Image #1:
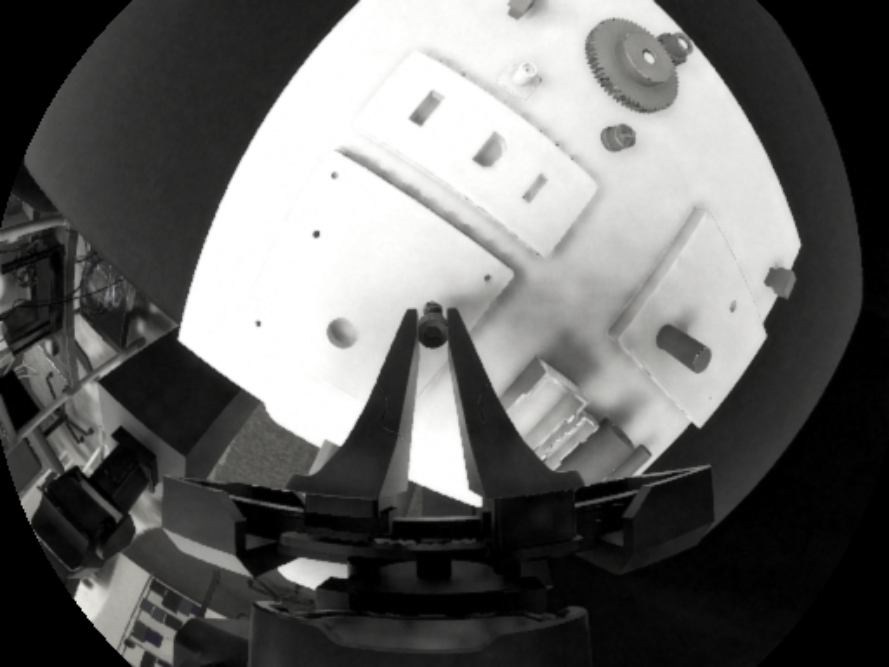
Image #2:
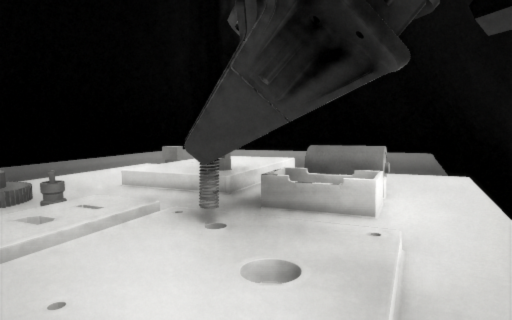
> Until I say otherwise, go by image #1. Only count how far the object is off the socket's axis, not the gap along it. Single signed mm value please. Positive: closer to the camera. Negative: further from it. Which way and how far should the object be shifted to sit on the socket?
-2.5
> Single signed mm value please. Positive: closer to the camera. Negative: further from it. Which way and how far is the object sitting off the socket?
2.5
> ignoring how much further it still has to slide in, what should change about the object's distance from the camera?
make it farther
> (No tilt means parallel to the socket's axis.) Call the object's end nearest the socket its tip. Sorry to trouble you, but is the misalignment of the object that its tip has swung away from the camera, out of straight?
No
